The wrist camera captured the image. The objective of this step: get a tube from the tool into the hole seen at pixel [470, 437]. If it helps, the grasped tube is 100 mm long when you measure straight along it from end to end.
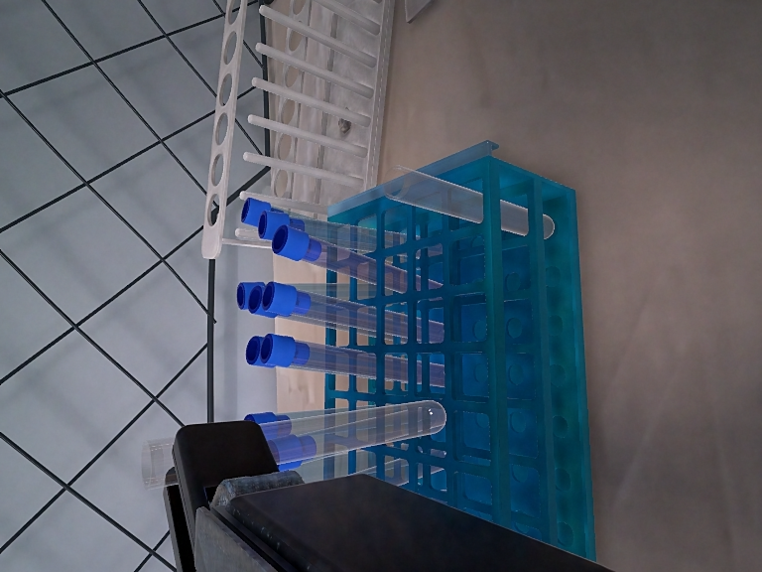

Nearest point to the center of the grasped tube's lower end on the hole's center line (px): [446, 441]
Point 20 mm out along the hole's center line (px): [432, 443]
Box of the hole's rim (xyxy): [451, 410, 490, 468]
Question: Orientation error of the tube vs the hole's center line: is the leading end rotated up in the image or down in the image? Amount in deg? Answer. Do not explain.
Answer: Up, 2°
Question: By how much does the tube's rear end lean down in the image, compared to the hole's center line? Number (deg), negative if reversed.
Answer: 2
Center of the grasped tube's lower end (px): [441, 414]
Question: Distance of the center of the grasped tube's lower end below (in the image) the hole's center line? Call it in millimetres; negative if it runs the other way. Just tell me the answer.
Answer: -9
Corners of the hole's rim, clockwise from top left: [451, 410], [488, 414], [490, 468], [452, 460]
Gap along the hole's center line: 13 mm
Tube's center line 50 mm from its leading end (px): [322, 435]
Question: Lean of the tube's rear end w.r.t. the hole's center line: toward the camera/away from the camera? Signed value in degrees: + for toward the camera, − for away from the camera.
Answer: -3
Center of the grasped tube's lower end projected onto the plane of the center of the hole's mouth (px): [465, 412]
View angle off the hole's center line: 42°
